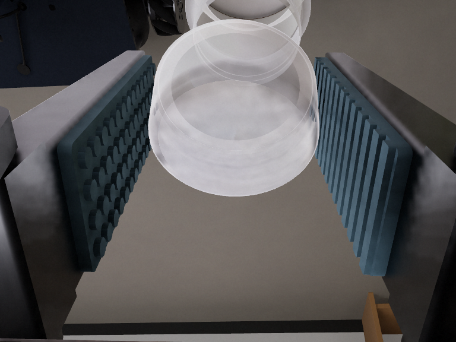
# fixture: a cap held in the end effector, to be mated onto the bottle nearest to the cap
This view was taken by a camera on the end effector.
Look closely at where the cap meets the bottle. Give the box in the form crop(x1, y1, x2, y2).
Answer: crop(100, 0, 320, 220)
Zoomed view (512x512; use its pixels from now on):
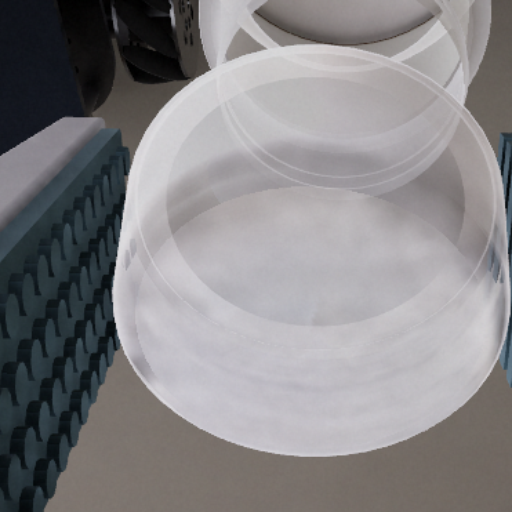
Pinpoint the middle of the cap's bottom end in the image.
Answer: (314, 215)
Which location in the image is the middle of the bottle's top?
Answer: (341, 87)
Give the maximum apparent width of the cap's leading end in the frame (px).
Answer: 374
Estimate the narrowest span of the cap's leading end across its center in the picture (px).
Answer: 310
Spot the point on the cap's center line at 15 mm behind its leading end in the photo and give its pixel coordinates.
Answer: (311, 300)
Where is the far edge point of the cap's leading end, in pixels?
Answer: (311, 350)
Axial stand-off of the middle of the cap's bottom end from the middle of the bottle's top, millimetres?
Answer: 27 mm
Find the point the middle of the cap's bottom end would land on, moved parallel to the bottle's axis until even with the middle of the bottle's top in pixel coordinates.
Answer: (320, 90)
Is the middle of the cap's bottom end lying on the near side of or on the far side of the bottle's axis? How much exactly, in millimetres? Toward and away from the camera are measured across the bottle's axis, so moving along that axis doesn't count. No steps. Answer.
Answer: 1 mm to the far side
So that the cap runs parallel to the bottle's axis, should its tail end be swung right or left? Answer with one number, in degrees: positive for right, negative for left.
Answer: 0
